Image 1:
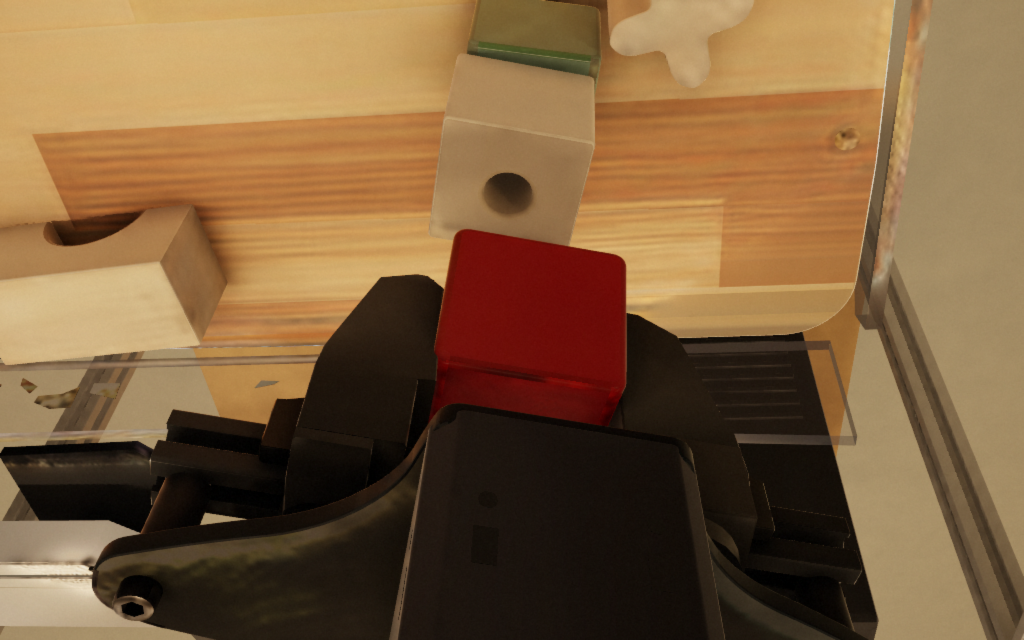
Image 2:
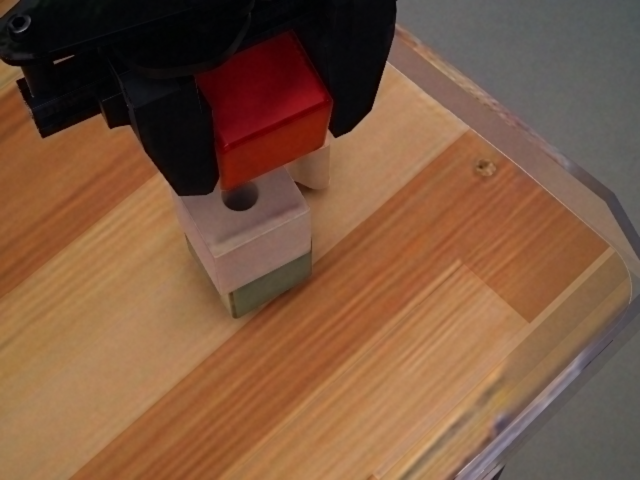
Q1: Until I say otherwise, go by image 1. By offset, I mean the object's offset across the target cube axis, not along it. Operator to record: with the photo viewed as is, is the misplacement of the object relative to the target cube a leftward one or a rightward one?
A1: Rightward
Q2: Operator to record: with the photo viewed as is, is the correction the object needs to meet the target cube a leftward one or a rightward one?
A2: Leftward
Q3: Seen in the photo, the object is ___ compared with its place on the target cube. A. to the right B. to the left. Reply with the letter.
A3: A
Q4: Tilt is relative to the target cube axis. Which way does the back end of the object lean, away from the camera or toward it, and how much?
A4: Away from the camera, 9 degrees.
